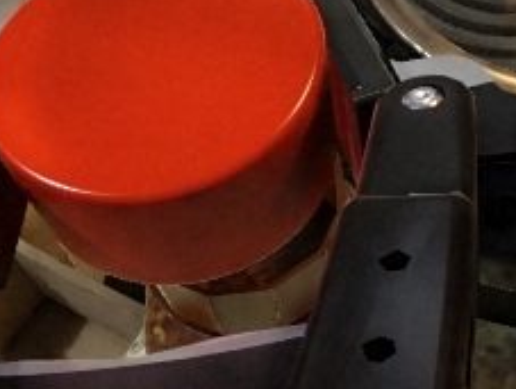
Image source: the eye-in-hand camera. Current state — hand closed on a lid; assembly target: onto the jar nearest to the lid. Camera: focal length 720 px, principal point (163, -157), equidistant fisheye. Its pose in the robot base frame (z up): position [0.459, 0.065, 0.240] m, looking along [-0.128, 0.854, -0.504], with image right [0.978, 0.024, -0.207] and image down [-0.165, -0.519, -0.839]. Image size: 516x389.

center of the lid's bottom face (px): (181, 153)
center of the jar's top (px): (234, 195)
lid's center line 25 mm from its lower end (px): (149, 66)
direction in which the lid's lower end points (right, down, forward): [0.22, 0.83, 0.51]
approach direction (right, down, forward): [0.21, 0.84, 0.50]
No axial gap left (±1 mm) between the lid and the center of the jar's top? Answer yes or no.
no
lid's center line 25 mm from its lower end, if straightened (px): (151, 65)
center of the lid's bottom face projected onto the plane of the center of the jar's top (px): (208, 228)
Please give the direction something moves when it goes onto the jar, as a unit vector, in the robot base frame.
[0.00, 0.00, -1.00]
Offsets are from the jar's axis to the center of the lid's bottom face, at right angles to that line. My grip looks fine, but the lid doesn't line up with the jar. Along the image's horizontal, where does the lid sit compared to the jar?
To the left of it.
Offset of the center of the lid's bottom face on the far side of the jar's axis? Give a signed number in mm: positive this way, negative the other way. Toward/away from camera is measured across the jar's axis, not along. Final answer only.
-6
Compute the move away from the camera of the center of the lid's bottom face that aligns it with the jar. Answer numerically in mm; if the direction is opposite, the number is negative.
6
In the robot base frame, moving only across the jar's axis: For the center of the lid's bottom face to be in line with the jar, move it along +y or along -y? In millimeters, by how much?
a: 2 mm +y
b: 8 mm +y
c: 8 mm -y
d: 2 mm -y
b
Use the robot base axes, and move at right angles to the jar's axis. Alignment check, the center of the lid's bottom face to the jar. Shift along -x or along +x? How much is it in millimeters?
+x, 6 mm
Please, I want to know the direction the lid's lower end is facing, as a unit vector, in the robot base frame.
[0.01, 0.00, -1.00]
